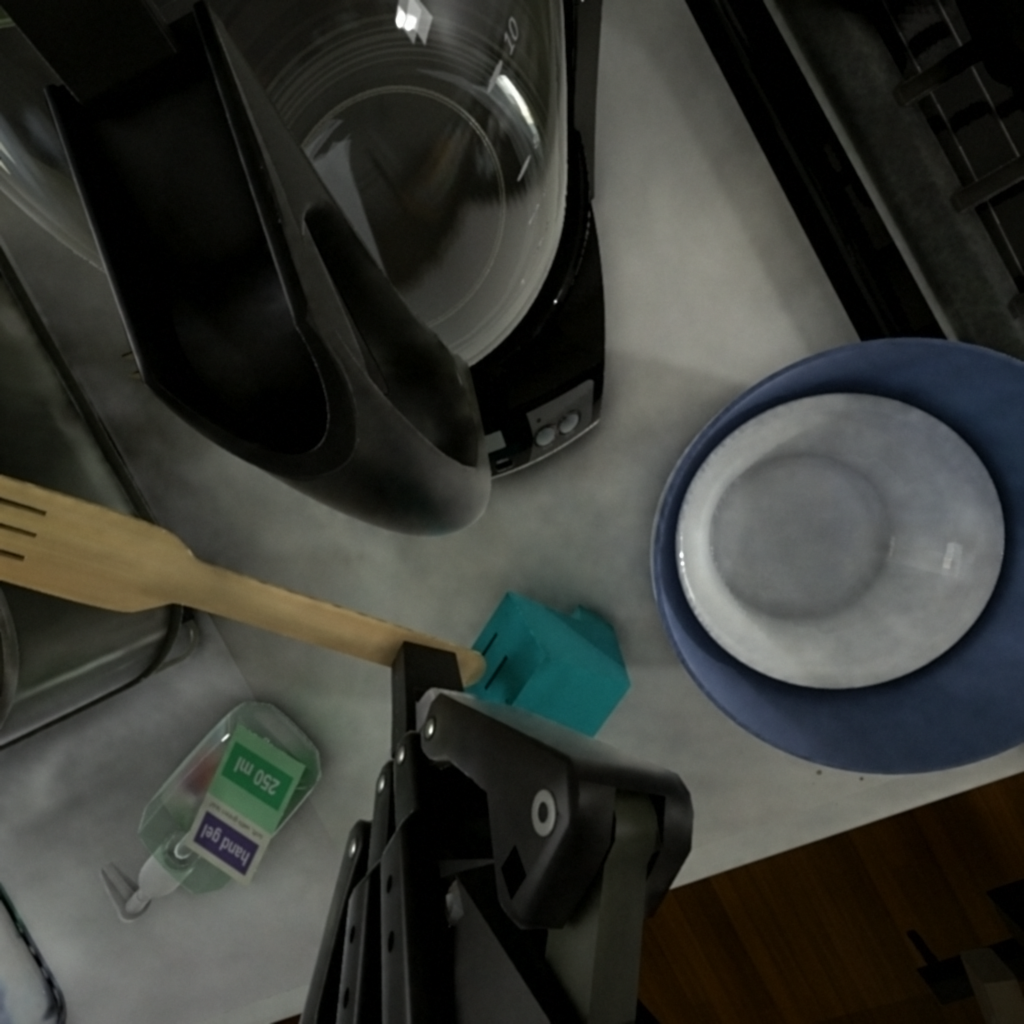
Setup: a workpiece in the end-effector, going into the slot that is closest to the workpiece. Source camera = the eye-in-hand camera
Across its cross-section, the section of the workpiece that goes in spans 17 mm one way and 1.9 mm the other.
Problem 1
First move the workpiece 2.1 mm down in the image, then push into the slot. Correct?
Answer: Not yet. That move goes the wrong way. Move the workpiece 2.1 mm up in the image. Then slide it straight in.
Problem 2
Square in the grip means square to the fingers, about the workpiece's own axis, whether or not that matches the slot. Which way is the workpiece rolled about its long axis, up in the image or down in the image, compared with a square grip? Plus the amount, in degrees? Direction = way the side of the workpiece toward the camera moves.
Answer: up, 9°
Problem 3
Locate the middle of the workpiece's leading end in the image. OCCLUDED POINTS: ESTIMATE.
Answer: (482, 674)
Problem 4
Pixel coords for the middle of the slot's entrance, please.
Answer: (496, 672)
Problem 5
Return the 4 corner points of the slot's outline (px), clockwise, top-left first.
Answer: (506, 654), (507, 658), (486, 691), (484, 686)
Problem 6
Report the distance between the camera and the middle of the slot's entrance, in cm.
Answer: 18.5 cm
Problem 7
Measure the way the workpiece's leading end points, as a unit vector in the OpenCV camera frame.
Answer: [0.78, 0.43, 0.45]
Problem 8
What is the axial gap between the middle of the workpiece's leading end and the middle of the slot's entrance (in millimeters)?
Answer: 6.0 mm
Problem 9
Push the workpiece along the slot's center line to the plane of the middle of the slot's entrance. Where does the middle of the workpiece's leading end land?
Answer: (494, 677)
